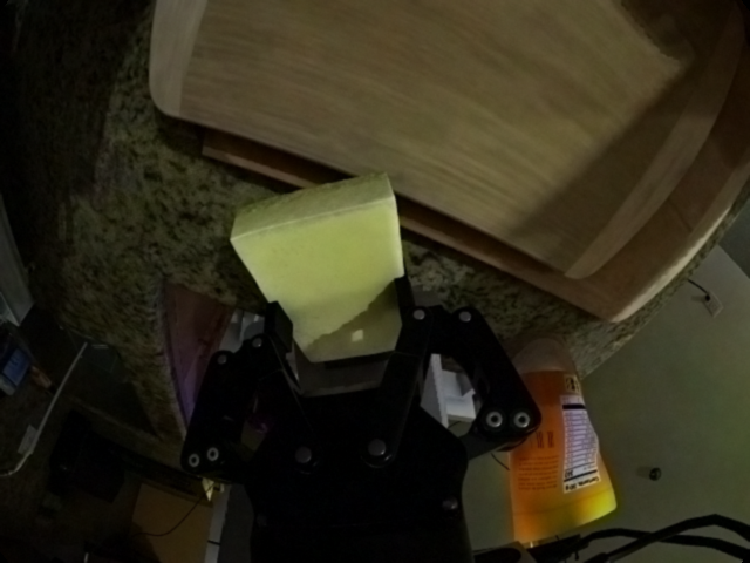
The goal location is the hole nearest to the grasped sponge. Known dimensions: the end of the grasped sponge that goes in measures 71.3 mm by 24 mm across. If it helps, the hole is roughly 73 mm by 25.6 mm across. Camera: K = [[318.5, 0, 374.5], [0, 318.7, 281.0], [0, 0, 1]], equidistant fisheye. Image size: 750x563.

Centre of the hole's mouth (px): (358, 347)
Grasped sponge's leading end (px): (360, 342)
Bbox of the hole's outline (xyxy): [311, 319, 411, 372]
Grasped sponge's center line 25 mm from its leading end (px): (352, 322)
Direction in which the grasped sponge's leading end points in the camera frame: [0.16, 0.64, 0.76]
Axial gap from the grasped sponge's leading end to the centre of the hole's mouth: 11.0 mm
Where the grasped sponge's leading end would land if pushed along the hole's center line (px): (365, 343)
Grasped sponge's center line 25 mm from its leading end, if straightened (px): (347, 338)
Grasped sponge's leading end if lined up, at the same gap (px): (353, 346)

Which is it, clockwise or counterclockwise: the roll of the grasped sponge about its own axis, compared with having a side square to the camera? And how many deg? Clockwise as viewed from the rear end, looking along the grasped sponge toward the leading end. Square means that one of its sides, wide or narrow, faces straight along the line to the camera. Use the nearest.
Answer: Clockwise, 13°

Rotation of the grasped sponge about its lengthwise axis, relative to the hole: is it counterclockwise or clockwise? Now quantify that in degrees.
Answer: Counterclockwise, 3°

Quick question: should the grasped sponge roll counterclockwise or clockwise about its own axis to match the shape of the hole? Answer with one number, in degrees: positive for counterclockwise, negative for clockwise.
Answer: -3

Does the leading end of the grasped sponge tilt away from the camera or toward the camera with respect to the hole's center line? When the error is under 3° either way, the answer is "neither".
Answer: neither

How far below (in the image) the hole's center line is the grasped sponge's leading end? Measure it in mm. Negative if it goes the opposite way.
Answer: -4.0

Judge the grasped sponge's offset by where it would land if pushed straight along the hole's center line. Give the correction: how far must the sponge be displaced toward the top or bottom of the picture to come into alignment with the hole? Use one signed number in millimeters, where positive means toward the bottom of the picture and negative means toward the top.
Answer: +4.0 mm

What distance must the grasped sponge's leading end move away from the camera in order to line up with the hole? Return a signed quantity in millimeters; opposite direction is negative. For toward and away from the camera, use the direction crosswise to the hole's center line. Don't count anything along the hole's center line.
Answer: 4.6

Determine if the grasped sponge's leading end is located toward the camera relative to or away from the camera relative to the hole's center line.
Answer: Toward

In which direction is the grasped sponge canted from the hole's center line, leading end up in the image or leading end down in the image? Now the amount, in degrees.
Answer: Down, 25°

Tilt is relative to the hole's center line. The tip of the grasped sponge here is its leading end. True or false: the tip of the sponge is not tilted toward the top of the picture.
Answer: True
